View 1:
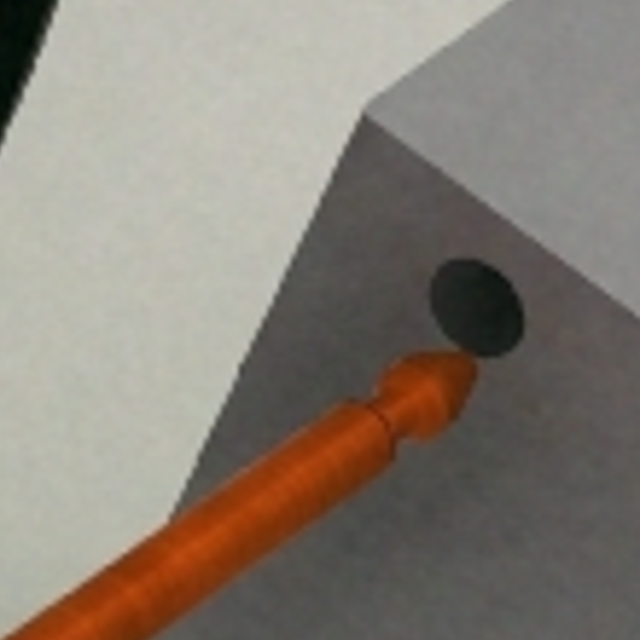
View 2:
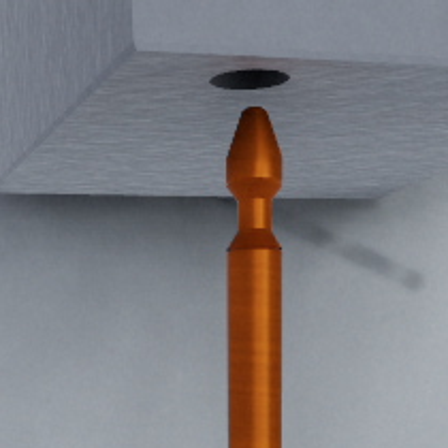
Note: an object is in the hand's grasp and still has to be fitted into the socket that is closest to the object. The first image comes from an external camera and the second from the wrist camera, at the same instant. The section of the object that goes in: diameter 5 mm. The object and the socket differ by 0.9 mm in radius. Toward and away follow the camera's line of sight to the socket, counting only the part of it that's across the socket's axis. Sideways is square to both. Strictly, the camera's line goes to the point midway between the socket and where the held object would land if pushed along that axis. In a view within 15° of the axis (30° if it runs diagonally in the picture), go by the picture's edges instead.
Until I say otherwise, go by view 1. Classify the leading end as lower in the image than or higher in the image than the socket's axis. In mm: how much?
Lower, 2.3 mm
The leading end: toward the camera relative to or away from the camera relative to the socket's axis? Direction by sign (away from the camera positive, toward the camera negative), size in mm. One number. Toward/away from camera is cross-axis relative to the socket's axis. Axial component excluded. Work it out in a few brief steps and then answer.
View 1: leading end at (465, 364), socket at (476, 307)
View 2: leading end at (254, 108), socket at (249, 79)
Let g be the gap along the axis, d the offset away from view 1's camera, and s the offset downward in view 1
s ≈ 2.3 mm
In view 1 it looks 2.6 mm out along the axis: 0.67 g + 0.75 d = 2.6
In view 2 it looks 2.2 mm out along the axis: 0.98 g + 0.17 d + 0.14 s = 2.2
Solving: g = 1.6 mm, d = 2.1 mm
=> +2.1
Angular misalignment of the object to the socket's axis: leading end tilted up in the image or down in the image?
Down
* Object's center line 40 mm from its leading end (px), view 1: (83, 634)
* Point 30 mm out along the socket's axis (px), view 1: (206, 517)
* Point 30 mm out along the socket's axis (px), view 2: (259, 446)
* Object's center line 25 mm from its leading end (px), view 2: (254, 407)
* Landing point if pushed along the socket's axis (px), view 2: (253, 88)
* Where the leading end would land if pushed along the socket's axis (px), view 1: (479, 353)
